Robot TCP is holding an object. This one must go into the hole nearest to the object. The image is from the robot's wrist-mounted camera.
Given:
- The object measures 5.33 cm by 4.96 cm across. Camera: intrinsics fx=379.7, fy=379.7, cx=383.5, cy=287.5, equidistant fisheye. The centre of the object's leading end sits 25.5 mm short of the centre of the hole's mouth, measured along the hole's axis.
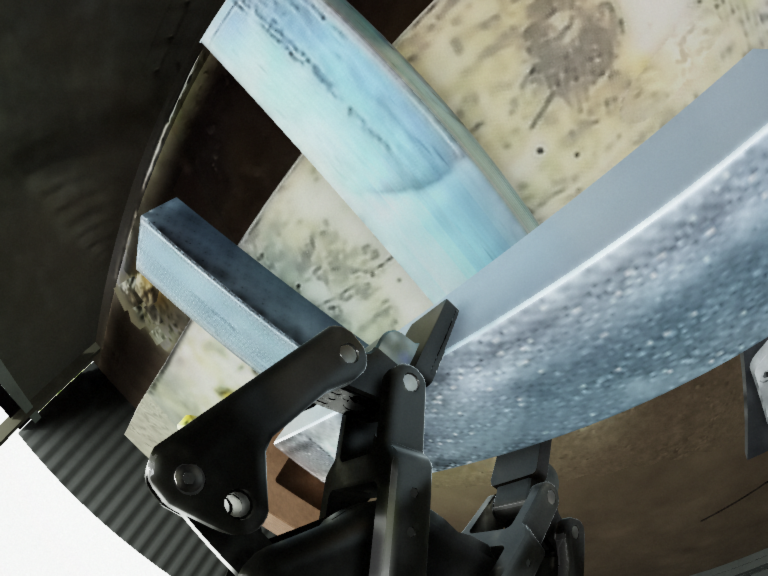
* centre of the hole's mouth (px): (322, 474)
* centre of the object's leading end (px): (323, 440)
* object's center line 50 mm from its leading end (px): (361, 424)
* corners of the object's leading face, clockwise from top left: (311, 390), (367, 436), (336, 492), (272, 444)
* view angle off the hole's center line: 28°
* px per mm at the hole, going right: 1.3
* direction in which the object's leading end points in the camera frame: [-0.56, 0.50, 0.66]
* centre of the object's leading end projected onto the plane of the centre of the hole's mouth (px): (309, 451)
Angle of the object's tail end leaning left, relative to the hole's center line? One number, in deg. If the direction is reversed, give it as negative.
-3
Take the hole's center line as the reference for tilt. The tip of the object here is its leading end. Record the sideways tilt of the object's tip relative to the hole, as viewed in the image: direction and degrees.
Left, 3°
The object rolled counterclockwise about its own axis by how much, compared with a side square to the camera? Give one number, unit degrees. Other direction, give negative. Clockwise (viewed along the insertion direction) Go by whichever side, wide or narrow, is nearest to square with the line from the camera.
32
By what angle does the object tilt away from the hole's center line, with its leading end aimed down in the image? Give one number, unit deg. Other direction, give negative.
-7
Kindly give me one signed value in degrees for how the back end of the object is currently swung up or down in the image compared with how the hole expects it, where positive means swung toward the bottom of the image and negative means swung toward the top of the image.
+7°
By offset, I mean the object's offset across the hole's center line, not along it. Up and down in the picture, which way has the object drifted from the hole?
Up
